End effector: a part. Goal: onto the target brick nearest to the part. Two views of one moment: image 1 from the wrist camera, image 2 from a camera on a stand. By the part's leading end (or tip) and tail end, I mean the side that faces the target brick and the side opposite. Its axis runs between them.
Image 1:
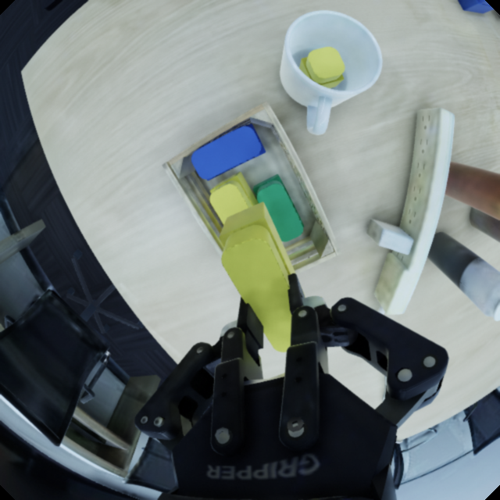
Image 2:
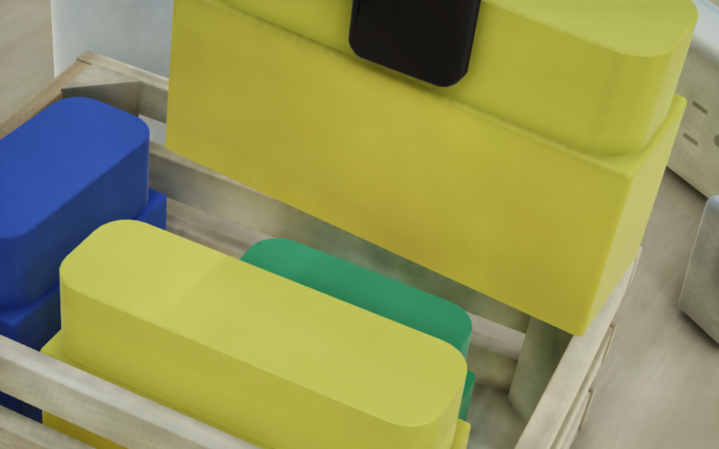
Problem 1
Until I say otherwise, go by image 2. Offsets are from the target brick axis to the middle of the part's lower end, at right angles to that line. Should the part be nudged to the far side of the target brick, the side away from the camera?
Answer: Yes
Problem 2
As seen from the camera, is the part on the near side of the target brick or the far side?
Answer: near
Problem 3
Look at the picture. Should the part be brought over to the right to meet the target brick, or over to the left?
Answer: left
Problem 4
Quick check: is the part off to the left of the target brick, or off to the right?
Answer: It's off to the right.
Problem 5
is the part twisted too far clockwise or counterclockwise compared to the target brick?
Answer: clockwise
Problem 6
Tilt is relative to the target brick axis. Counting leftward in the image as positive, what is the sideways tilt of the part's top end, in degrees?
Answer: -2°
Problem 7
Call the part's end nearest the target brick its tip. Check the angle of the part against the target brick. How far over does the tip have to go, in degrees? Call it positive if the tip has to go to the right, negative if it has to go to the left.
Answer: +2°
